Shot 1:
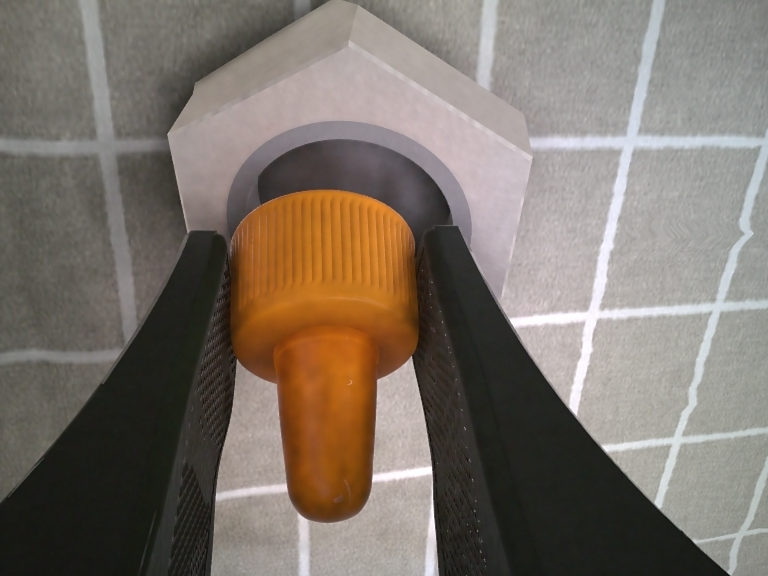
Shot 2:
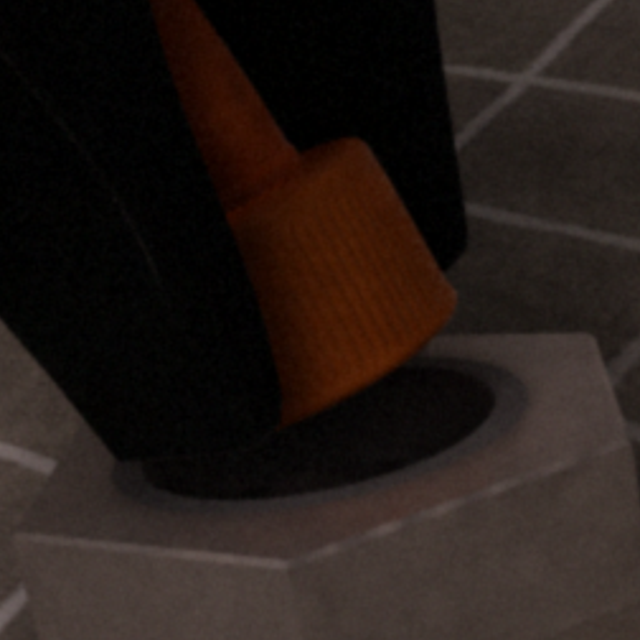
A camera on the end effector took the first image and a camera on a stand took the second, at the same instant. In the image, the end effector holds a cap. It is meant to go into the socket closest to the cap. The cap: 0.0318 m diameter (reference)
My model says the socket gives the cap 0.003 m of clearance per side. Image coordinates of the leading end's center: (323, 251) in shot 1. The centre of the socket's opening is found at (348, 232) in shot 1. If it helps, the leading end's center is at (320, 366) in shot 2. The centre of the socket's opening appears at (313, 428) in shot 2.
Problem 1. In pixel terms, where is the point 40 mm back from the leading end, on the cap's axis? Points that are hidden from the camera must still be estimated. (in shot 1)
(331, 475)
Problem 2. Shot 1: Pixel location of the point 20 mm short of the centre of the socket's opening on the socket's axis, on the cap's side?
(335, 308)
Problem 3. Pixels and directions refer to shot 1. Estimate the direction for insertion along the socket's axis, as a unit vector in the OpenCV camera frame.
[0.06, -0.66, 0.75]
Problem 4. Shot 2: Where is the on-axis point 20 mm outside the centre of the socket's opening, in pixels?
(274, 247)
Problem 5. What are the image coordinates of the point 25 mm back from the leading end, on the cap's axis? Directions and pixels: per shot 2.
(210, 160)
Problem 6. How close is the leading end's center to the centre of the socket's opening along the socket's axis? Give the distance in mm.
5.6 mm
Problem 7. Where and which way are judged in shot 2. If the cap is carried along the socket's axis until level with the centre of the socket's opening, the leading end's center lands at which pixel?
(331, 415)
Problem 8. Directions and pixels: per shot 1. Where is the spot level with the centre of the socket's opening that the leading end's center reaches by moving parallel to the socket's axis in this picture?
(327, 232)
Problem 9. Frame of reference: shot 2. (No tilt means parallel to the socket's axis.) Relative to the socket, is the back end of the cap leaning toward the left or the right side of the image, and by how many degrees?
Toward the left side, 15 degrees
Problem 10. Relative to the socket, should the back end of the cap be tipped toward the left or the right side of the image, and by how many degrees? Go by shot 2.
Toward the right side, 15 degrees
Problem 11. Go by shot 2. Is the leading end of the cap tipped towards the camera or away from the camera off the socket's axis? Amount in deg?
towards, 1 degree
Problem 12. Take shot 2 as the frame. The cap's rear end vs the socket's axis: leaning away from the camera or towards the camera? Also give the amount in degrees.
away, 1 degree
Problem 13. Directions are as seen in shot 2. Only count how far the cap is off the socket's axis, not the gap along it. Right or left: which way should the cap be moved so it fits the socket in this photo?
left
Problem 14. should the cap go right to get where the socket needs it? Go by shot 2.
no
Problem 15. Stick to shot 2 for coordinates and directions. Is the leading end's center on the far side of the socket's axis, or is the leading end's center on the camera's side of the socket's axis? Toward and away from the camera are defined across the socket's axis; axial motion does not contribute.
far side
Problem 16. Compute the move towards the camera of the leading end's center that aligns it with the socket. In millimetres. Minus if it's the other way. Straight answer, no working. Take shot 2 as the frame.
+3.1
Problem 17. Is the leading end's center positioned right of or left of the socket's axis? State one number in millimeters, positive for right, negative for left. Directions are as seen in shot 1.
-3.7
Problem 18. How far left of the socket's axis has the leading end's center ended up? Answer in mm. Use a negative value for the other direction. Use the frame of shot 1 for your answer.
+3.7
